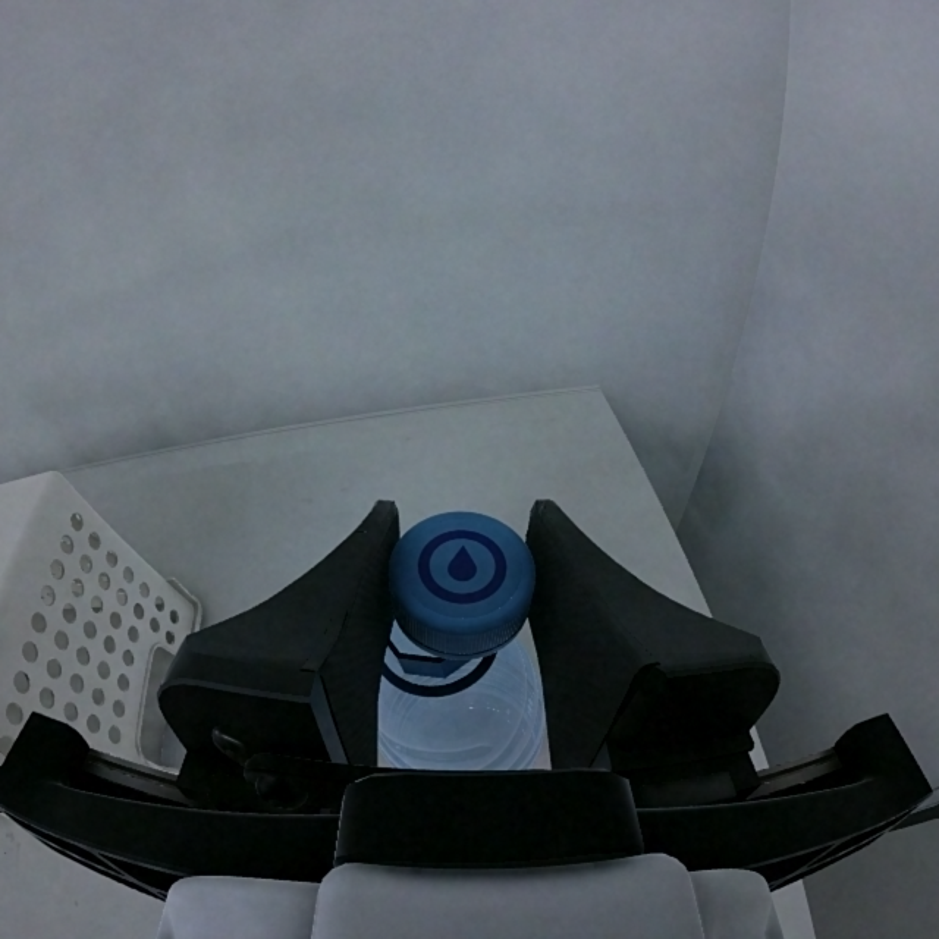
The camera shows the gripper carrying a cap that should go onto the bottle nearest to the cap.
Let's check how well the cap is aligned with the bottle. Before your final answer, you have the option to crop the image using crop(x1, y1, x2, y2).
crop(300, 500, 570, 770)
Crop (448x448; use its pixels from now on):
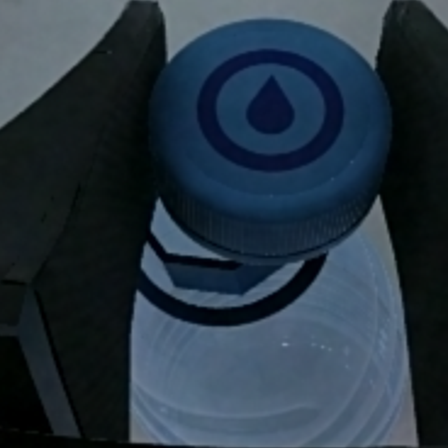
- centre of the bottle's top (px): (212, 188)
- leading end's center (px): (267, 160)
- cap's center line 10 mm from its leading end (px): (269, 122)
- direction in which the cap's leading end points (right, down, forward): [-0.04, 0.70, 0.71]
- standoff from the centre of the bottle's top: 3.3 mm
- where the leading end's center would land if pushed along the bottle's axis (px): (269, 172)
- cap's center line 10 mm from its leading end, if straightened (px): (261, 121)
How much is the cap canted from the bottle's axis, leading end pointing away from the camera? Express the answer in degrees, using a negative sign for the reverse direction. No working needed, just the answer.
+2
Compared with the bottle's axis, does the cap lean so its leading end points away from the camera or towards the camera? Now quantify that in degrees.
away, 2 deg
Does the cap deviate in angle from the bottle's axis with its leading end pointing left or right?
left
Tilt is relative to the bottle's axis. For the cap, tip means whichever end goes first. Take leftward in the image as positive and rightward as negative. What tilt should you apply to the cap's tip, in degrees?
-6°
